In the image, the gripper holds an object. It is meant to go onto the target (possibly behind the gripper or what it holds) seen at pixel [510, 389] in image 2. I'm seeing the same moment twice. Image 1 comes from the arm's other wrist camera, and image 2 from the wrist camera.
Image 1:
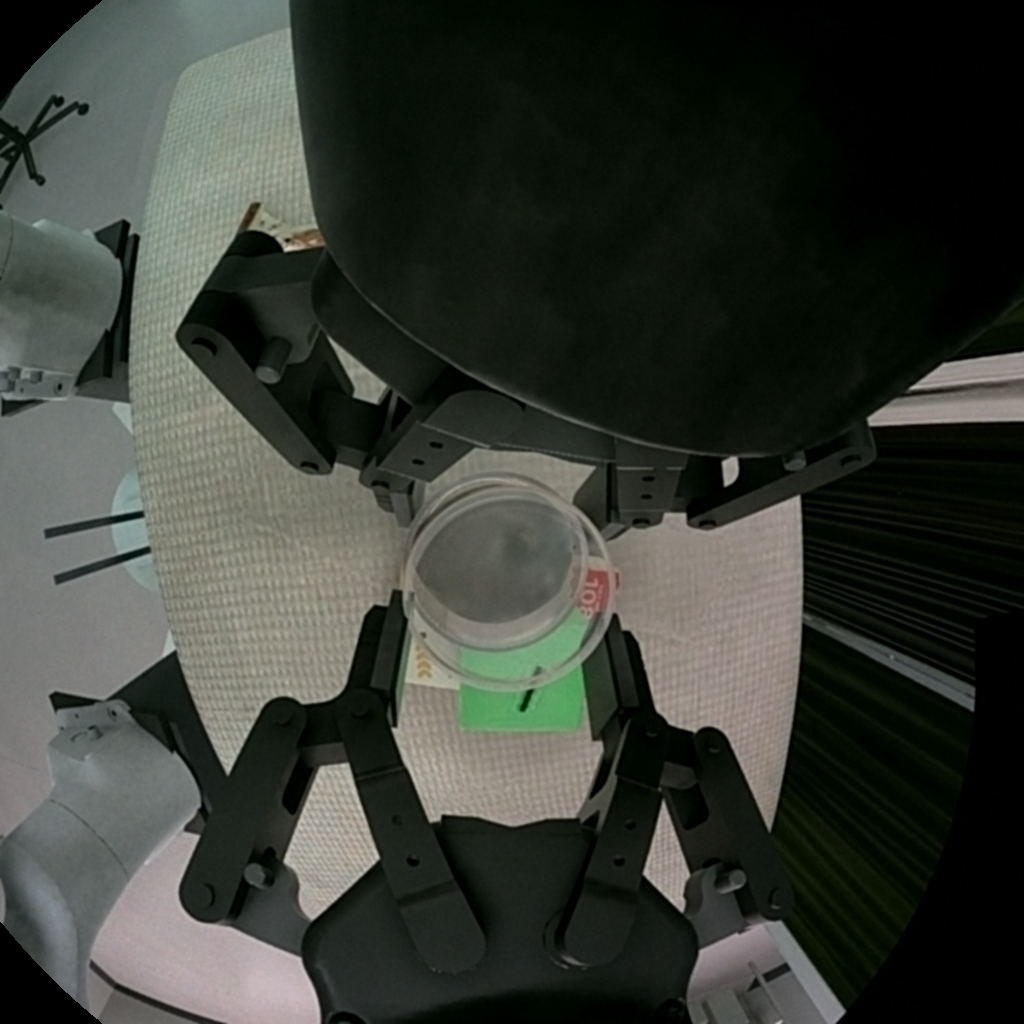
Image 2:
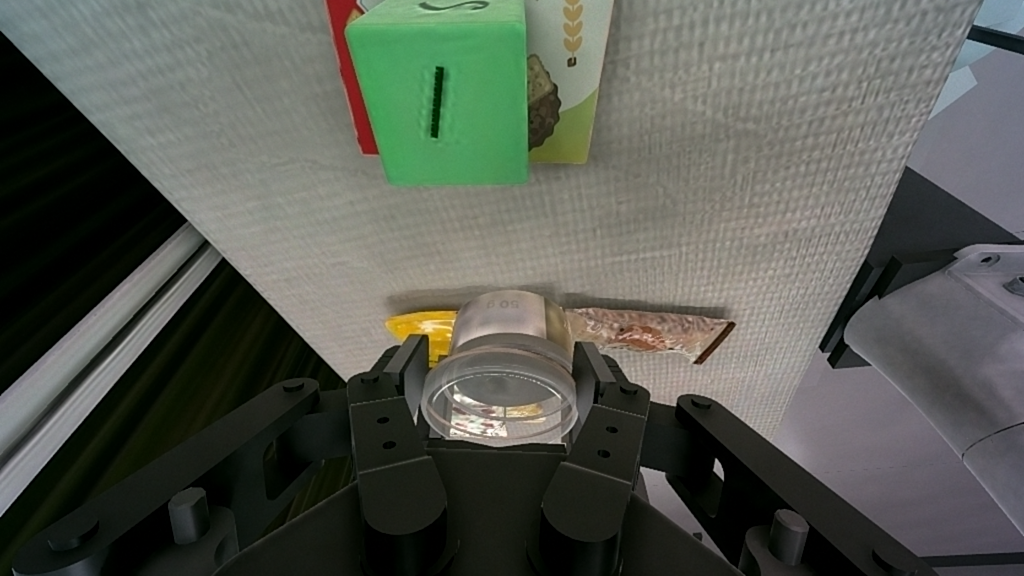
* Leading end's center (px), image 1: (509, 591)
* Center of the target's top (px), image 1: (496, 566)
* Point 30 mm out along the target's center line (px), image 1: (505, 594)
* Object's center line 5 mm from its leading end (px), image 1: (511, 596)
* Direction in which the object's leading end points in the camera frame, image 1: [-0.12, -0.15, 0.98]
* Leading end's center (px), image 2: (500, 397)
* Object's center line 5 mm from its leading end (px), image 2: (499, 408)
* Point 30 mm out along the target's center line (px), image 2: (509, 459)
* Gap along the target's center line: 7 mm
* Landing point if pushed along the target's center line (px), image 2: (500, 382)
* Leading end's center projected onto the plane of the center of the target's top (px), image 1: (507, 584)
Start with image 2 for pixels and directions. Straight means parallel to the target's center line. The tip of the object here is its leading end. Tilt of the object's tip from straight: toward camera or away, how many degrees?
Away, 3°
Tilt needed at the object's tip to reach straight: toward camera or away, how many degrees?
Toward, 3°
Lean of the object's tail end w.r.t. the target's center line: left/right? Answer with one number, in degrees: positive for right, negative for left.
-1
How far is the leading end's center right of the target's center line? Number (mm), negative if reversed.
-4
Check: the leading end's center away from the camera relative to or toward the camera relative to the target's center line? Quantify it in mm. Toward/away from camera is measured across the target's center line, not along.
Toward, 5 mm
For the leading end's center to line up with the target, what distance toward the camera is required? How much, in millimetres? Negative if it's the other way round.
-5
